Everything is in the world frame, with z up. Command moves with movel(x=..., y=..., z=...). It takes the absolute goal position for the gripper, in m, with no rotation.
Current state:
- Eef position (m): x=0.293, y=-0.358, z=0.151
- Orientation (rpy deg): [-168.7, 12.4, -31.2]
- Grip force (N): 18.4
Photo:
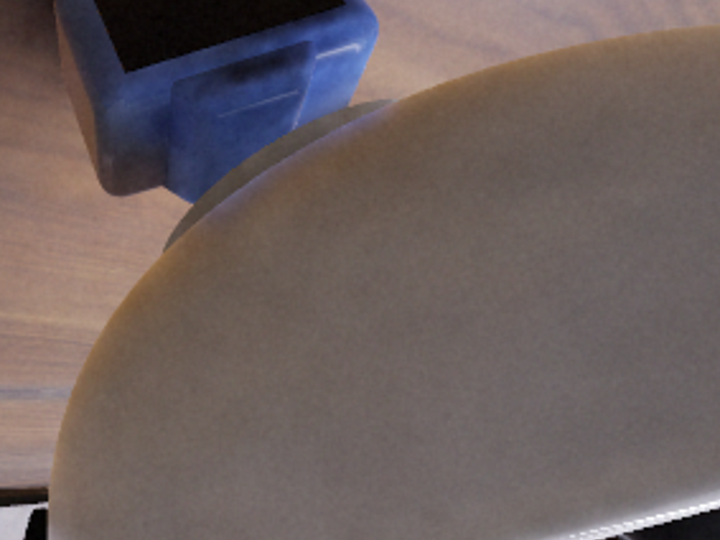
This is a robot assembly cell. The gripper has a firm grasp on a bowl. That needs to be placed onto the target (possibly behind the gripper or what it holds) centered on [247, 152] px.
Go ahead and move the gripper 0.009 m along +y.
movel(x=0.293, y=-0.349, z=0.151)
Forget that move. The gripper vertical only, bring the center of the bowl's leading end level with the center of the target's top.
movel(x=0.293, y=-0.358, z=0.128)
